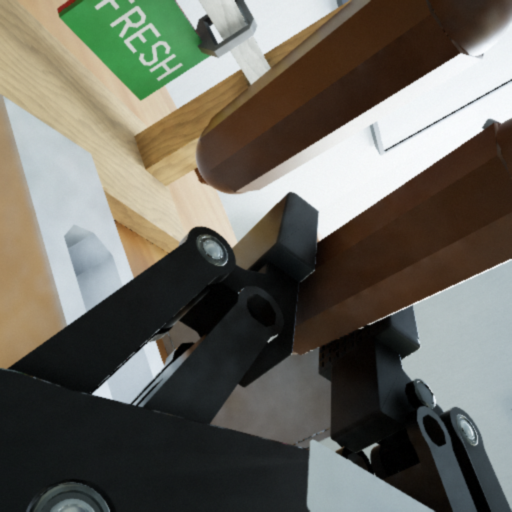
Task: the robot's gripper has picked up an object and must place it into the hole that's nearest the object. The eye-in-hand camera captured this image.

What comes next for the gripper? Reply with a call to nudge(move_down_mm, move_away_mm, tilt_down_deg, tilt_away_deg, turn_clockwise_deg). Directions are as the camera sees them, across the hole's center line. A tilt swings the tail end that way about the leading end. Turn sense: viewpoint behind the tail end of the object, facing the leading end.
nudge(2.9, -5.2, 2, 35, 8)
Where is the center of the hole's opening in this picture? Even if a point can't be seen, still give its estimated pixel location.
x=116, y=329
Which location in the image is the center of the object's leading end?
x=240, y=246
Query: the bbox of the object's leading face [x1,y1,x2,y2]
[196, 154, 284, 345]
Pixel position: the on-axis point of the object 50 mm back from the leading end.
x=447, y=114
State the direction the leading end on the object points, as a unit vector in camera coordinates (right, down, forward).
[-0.60, 0.35, 0.72]
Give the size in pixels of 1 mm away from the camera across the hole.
2.4
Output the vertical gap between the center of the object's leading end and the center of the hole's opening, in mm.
31.1 mm
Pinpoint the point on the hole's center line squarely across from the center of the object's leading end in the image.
x=242, y=261
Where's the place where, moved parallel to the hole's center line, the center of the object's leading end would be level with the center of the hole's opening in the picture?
x=120, y=312
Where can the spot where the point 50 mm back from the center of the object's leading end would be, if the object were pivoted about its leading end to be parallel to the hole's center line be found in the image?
x=464, y=122
